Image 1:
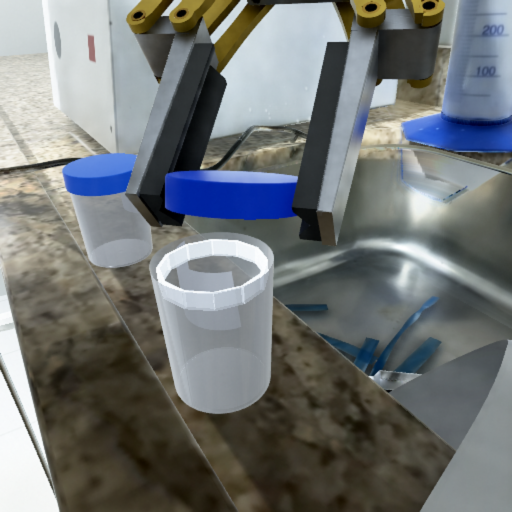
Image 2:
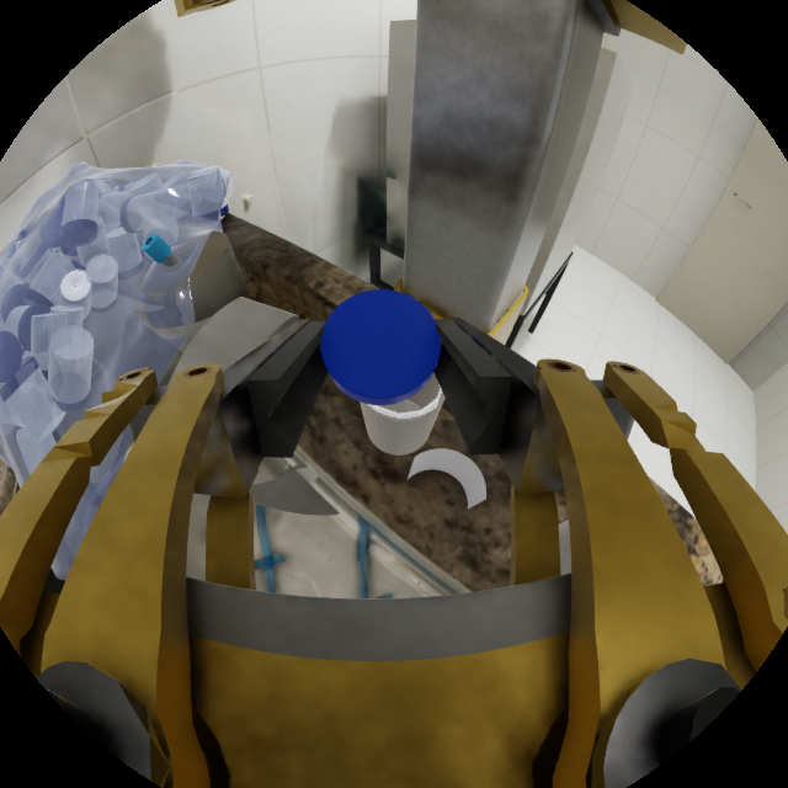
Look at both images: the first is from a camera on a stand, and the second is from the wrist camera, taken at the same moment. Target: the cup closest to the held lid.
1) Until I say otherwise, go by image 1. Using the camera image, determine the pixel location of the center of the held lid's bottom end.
(235, 207)
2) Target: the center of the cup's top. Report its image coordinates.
(212, 263)
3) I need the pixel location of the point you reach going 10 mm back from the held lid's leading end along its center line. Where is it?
(236, 176)
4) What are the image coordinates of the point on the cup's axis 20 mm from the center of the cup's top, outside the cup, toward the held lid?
(207, 211)
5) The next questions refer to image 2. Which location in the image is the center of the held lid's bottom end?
(380, 349)
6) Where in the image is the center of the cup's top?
(402, 377)
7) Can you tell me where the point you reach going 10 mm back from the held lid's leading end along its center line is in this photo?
(380, 339)
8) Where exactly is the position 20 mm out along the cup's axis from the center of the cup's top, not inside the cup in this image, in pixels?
(404, 350)
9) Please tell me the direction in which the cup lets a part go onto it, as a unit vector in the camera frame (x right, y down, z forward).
[-0.02, 0.50, 0.87]
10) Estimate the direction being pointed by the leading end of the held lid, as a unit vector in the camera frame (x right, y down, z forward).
[-0.03, 0.26, 0.97]
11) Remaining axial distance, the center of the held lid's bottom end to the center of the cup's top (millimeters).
22.0 mm
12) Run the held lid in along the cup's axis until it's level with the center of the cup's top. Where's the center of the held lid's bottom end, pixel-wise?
(381, 379)
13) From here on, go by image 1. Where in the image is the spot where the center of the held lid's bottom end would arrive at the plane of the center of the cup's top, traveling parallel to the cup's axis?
(239, 265)
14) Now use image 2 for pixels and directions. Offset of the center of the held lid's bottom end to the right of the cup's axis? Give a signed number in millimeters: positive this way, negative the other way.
-9.7
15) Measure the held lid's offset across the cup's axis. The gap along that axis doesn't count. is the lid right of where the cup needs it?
no
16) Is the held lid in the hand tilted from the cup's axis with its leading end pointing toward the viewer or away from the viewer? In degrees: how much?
away, 15°
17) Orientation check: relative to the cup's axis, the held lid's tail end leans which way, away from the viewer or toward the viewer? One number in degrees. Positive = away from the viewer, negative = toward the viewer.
-15
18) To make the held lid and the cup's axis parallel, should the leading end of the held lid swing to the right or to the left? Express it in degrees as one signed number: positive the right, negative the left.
1
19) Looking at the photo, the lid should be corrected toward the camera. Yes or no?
No
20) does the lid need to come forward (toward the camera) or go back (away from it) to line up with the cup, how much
back, 1.4 mm
